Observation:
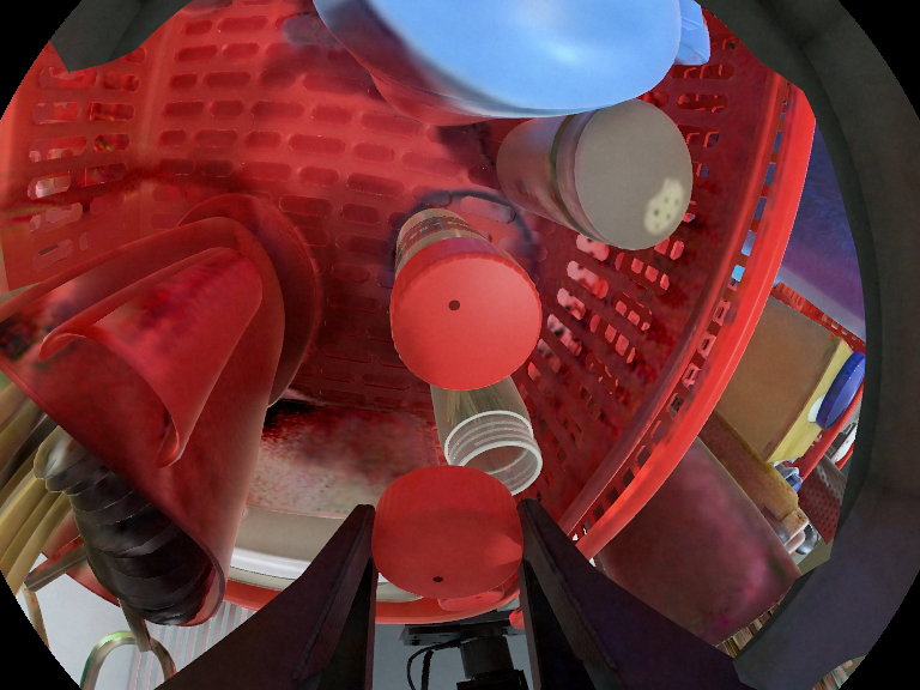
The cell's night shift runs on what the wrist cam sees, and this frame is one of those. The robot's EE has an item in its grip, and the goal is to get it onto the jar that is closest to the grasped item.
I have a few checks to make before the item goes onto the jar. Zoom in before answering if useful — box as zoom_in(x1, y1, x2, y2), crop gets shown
zoom_in(300, 300, 680, 680)
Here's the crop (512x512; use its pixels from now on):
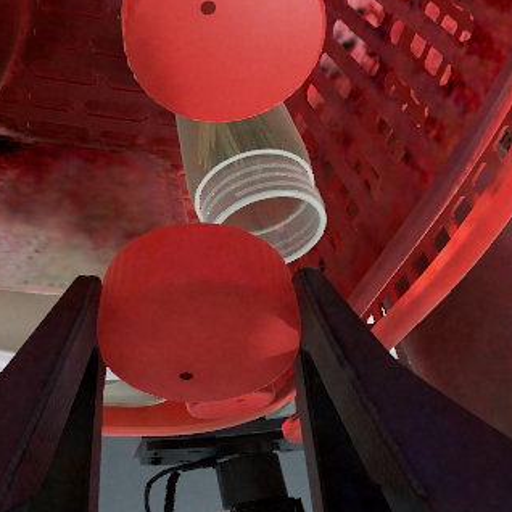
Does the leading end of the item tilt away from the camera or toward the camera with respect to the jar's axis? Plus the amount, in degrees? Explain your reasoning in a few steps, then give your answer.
If it were straight, the item would be seen about 58° from end-on
It's seen about 45° from end-on
Its tail end leans 58 - 45 = 13° toward the camera, so its leading end points away from the camera
=> 13° away
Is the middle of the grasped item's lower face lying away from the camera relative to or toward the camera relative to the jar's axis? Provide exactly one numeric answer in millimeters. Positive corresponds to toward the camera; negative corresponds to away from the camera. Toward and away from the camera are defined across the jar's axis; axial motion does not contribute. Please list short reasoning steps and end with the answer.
Leading end at (197, 296), jar at (268, 236)
Gap along the axis ≈ 23.0 mm
Pushed straight on, it lands at (185, 222)
Its miss has a component of 31.9 px toward the camera
Scale that way ≈ 2.33 px/mm
Offset = 31.9 / 2.33 = 13.7 mm
=> 13.7
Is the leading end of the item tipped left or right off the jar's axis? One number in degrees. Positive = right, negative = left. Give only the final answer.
4
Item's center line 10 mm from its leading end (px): (198, 328)
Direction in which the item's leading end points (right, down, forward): [-0.05, -0.28, 0.96]
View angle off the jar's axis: 53°
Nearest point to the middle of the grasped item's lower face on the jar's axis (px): (290, 303)
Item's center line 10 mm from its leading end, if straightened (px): (204, 333)
